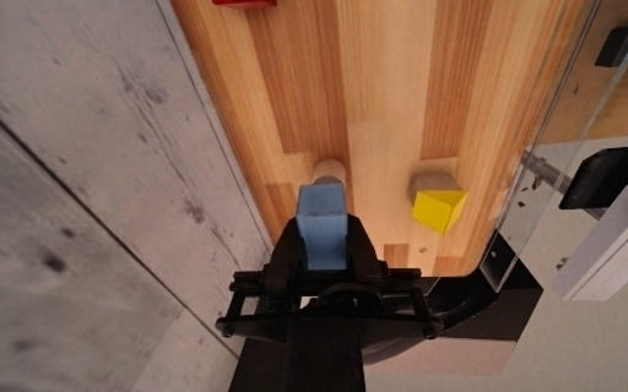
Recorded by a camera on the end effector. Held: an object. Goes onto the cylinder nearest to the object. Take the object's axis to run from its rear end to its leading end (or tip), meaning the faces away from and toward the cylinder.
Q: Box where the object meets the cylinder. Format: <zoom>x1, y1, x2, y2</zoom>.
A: <zoom>260, 130, 400, 270</zoom>
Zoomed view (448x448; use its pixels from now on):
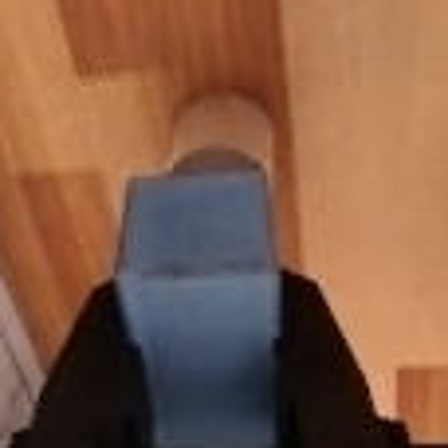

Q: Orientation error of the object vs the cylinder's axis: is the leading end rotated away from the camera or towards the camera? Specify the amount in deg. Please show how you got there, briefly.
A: If it were straight, the object would be seen about 42° from end-on
It's seen about 44° from end-on
Its rear end leans 44 - 42 = 2° away from the camera, so its leading end points towards the camera
So: 2 degrees towards

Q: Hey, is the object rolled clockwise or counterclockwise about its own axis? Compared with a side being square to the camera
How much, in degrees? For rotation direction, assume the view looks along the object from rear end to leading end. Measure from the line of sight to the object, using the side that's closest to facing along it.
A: 4 degrees counterclockwise

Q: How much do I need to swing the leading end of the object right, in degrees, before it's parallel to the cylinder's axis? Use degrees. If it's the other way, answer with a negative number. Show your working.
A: Leading end at [207, 280]
20 mm back along its center line: [207, 349]
If it were straight, that would be at [199, 347]
The difference has a component of 8.1 px right
At about 4.99 px/mm, that's 8.1 / 4.99 = 1.6 mm
Its rear end leans asin(1.6 / 20) = 5° that way, so its leading end points left
So: 5

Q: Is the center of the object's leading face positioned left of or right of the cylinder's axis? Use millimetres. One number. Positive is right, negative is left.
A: -0.3

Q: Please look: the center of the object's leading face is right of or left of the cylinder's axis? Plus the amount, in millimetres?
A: 0.3 mm left
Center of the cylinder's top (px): [218, 192]
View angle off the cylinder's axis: 35 degrees
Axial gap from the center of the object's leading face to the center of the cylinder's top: 34.7 mm
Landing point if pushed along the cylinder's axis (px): [217, 192]
